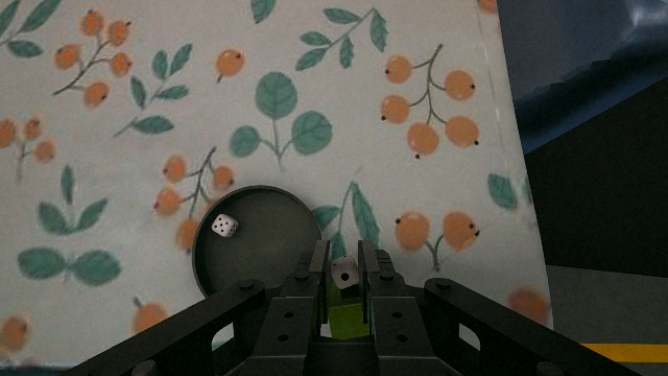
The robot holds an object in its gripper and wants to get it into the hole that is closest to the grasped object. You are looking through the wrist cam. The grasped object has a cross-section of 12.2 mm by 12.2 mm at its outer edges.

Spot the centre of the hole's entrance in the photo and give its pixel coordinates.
(354, 290)
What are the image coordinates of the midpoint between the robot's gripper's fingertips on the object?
(344, 264)
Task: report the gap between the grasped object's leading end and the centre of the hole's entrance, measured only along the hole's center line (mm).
6 mm
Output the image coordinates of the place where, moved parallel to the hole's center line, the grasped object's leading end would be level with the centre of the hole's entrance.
(352, 292)
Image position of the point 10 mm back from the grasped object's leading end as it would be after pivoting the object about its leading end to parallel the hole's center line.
(346, 262)
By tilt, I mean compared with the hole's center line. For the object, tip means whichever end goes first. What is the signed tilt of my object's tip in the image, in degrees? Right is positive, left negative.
15°
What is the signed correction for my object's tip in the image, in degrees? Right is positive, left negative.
-15°
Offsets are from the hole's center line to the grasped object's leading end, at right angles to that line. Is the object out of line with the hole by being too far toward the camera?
Yes
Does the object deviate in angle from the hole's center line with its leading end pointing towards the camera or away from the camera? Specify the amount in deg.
0 deg
